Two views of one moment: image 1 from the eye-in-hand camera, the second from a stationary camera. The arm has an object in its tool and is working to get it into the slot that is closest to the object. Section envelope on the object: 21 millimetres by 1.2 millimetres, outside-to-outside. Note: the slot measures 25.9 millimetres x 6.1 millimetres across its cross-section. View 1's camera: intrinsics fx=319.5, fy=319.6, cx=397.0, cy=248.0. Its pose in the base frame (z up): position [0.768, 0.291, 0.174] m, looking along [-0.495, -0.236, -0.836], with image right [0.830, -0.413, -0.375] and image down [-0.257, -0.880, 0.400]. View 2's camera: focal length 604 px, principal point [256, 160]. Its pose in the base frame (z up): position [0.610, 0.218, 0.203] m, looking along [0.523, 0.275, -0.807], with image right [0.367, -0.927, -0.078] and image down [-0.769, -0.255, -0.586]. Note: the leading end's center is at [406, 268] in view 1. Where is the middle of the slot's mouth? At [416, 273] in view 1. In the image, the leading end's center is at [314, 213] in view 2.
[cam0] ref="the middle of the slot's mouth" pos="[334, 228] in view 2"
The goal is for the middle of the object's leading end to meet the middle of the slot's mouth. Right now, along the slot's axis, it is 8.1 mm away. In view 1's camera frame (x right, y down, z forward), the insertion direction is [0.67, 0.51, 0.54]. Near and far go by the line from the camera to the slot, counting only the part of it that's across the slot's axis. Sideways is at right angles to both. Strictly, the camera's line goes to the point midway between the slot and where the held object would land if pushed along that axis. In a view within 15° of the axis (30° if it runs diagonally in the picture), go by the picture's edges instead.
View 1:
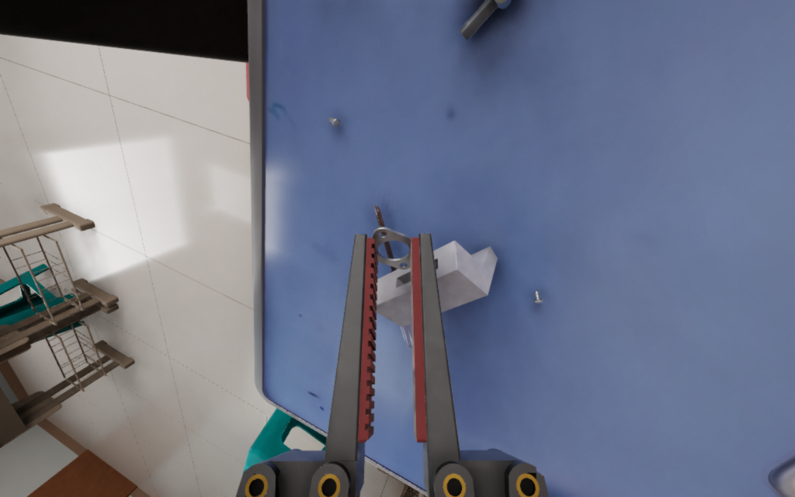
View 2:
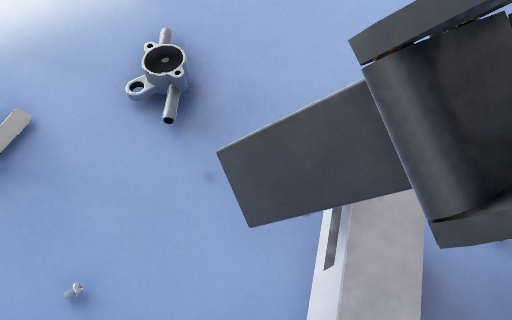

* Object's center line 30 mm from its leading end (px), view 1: [379, 228]
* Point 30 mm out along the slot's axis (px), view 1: [372, 240]
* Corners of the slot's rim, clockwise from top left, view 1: [396, 278], [437, 258], [438, 268], [395, 288]
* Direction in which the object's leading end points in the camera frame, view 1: [0.38, 0.57, 0.73]
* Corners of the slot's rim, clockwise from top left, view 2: [334, 195], [344, 187], [334, 264], [323, 271]
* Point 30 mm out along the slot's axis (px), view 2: [242, 189]
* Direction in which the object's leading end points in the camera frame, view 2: [0.74, 0.67, 0.09]
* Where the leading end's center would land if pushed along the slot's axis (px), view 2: [338, 223]
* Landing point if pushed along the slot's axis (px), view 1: [417, 276]
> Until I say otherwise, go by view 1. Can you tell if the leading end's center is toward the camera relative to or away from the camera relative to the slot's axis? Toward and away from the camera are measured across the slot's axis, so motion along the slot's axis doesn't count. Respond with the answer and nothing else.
Toward
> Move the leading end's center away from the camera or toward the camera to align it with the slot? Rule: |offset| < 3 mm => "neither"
neither
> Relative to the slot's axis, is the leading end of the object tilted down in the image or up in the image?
Down
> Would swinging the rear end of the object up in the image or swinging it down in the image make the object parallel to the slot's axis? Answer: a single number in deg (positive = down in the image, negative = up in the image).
12
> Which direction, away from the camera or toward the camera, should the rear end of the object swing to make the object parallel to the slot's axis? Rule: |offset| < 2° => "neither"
Away
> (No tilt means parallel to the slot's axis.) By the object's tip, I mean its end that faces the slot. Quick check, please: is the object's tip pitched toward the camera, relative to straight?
No
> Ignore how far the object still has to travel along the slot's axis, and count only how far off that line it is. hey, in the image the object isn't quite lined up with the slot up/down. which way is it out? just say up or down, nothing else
down
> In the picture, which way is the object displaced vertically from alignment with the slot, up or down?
Down
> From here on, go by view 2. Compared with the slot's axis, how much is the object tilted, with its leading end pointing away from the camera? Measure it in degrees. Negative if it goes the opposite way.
-8
